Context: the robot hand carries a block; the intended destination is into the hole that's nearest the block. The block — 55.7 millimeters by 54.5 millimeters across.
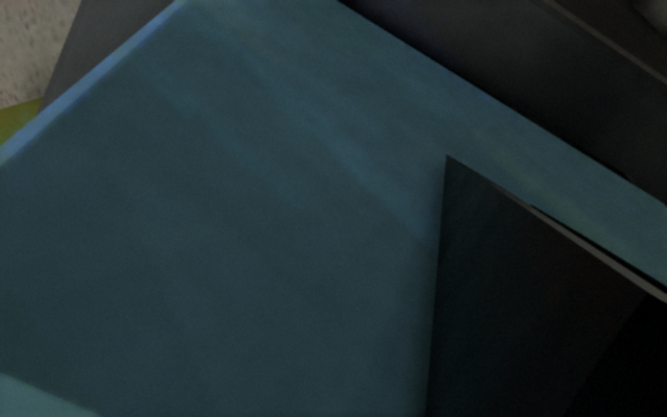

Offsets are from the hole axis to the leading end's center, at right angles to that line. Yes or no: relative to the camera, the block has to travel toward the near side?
No

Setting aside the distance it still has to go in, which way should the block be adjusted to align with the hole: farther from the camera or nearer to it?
Farther

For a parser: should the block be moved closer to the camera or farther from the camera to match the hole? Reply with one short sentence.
It should be moved farther from the camera.

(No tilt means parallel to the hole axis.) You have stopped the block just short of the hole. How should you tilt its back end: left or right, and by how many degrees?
Right, 5.8°

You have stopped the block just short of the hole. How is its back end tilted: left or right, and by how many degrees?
Left, 5.8°

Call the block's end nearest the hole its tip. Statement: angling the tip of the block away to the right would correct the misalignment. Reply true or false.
false

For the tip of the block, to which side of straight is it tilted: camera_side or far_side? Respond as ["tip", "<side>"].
["tip", "far_side"]
